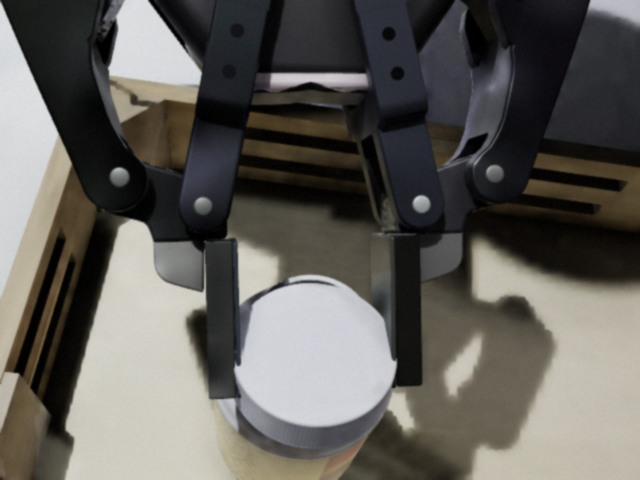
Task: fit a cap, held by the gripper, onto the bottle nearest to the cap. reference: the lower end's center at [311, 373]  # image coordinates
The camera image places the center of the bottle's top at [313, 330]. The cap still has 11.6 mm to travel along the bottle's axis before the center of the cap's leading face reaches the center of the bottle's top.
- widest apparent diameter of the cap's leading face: 162 px
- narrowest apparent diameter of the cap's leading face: 142 px
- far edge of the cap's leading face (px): [329, 309]
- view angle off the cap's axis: 31°
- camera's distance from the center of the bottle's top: 19.5 cm
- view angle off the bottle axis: 24°
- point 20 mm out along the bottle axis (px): [321, 299]
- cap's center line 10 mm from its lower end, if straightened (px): [315, 358]
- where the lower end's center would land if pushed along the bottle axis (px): [306, 388]
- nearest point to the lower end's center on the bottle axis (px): [318, 313]
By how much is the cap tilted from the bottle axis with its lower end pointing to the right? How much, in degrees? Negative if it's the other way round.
4
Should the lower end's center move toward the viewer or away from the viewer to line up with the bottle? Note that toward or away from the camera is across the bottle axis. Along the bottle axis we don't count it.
away
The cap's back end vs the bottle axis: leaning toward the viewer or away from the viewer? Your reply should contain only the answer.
away
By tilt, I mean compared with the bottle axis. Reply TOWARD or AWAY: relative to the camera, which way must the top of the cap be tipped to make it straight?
TOWARD
